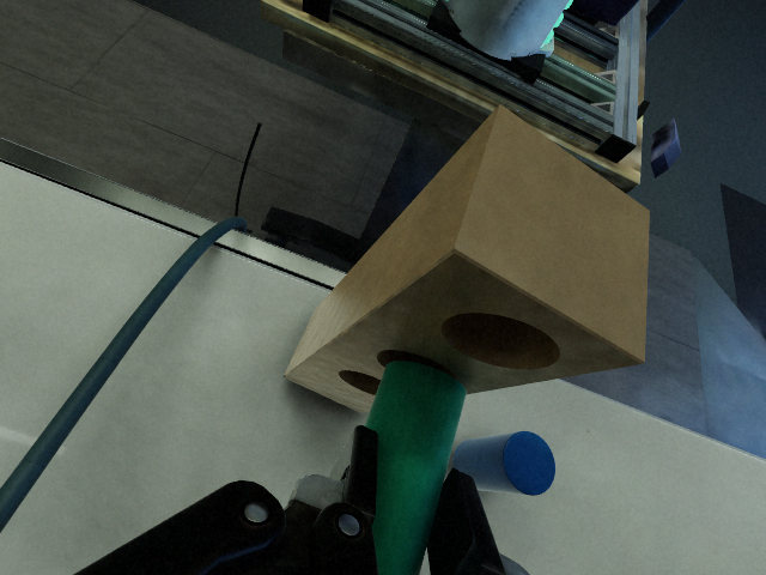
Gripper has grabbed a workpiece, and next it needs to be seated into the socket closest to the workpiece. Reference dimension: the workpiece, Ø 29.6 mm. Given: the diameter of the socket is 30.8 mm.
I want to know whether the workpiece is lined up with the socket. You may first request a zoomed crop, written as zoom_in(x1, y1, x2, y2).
zoom_in(290, 305, 560, 575)
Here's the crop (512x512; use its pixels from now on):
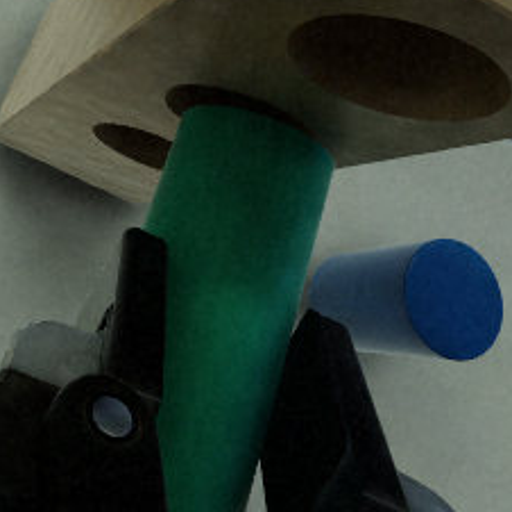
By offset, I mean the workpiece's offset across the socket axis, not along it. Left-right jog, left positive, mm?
4.2 mm
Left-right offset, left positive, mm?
-4.2 mm
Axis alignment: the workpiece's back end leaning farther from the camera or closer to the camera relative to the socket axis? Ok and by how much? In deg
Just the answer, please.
1 degree farther
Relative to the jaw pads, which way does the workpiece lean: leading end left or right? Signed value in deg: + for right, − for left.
-1
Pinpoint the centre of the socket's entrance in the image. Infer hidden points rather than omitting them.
(239, 122)
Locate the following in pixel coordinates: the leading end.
(257, 139)
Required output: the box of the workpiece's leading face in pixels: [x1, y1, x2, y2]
[183, 103, 335, 172]
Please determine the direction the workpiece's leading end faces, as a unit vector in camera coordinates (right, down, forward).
[0.34, -0.82, 0.46]
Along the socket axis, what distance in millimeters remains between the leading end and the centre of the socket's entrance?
2.6 mm
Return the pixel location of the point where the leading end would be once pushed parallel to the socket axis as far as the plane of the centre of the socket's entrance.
(261, 126)
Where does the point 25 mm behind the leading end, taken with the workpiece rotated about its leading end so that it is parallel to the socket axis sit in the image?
(217, 273)
